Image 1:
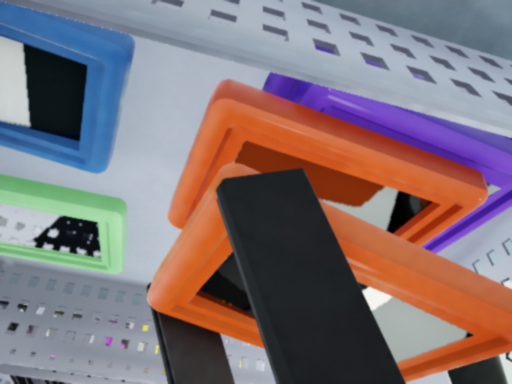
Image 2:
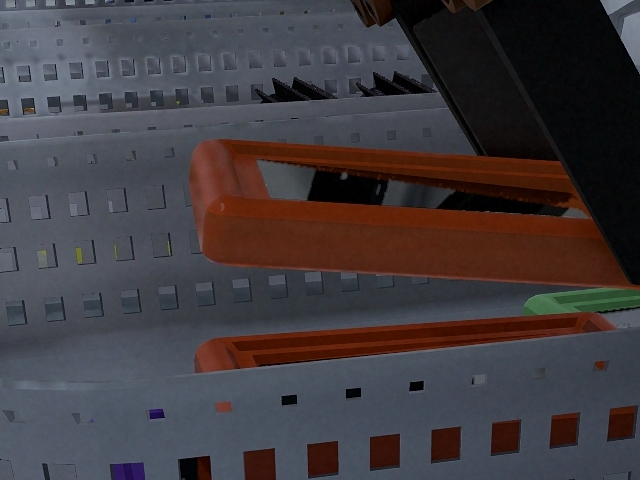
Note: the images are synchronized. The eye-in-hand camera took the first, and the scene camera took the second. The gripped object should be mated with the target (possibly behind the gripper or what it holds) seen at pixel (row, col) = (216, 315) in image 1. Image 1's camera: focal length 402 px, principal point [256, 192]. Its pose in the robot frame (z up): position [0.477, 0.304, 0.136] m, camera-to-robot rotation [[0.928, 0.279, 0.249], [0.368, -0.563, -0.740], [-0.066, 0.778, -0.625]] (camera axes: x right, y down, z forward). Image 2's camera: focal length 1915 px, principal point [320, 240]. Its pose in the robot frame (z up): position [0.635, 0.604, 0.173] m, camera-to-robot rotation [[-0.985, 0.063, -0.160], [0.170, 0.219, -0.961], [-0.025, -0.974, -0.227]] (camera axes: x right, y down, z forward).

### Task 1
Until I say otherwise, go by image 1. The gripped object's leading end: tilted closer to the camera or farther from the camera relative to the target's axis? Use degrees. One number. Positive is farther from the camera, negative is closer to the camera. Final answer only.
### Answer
+4
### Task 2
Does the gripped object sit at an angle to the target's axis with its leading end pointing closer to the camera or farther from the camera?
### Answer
Farther
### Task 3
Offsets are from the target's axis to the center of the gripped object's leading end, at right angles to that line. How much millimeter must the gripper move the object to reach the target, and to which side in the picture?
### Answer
3.1 mm to the left
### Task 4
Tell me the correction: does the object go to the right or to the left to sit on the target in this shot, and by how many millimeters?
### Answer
To the left, 3.1 millimeters
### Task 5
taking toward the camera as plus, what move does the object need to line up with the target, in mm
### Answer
-0.8 mm
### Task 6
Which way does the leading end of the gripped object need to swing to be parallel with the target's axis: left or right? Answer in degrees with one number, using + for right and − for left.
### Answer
-5
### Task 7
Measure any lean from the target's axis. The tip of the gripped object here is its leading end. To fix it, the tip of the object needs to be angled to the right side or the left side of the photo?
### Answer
It needs to be angled to the left side.
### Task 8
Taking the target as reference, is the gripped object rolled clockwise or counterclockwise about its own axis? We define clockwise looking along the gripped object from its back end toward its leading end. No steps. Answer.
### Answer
Clockwise
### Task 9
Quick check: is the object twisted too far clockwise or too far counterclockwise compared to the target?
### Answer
clockwise
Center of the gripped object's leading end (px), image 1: [326, 285]
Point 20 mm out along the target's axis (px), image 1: [316, 261]
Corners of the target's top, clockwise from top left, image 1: [218, 105], [491, 201], [373, 282], [167, 228]
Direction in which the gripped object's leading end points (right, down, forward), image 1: [0.16, -0.73, 0.66]
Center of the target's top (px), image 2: [435, 362]
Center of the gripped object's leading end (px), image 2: [426, 239]
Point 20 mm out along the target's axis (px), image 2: [434, 278]
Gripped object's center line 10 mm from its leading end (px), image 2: [430, 196]
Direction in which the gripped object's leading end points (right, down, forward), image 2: [-0.09, 0.97, 0.22]
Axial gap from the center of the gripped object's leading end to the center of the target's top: 29.7 mm
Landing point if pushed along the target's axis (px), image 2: [427, 365]
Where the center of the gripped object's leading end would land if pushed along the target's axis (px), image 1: [323, 214]
